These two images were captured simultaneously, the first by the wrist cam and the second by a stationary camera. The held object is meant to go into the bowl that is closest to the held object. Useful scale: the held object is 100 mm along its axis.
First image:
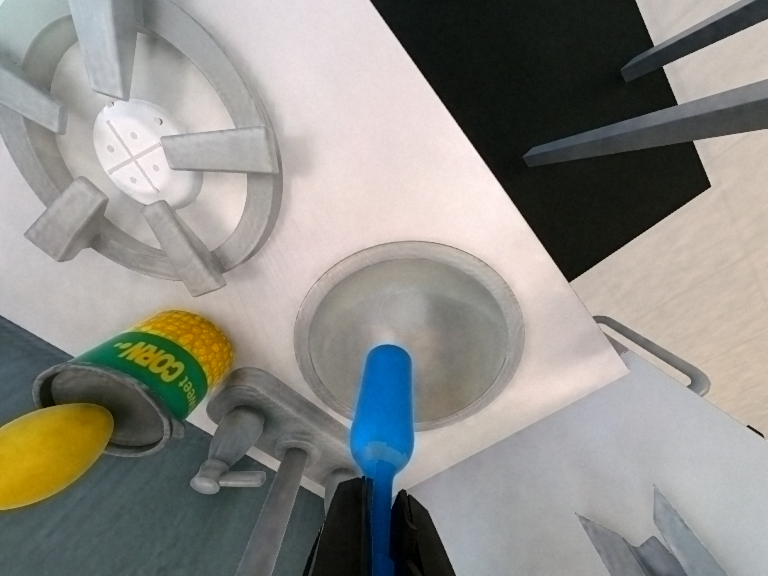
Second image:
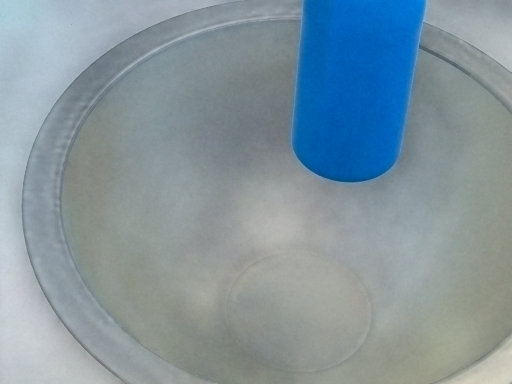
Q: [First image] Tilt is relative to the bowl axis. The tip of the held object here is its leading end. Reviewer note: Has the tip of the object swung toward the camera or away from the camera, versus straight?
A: The tip has swung 3.3° toward the camera.
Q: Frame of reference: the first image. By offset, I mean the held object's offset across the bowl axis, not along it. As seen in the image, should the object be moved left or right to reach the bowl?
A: Right
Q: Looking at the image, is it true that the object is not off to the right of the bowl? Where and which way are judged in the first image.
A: Yes
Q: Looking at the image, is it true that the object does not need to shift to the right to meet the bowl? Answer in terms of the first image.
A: No
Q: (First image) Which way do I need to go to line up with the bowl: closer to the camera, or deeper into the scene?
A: Deeper into the scene.
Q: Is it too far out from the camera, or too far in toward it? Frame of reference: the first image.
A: Too far in toward the camera, 1.5 mm.
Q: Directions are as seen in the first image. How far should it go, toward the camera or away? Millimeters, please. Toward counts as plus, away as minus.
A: -1.5 mm
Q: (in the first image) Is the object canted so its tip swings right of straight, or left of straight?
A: Right
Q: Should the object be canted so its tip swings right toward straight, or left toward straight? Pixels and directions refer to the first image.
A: Left
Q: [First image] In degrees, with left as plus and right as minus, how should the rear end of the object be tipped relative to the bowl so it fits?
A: -4.0°
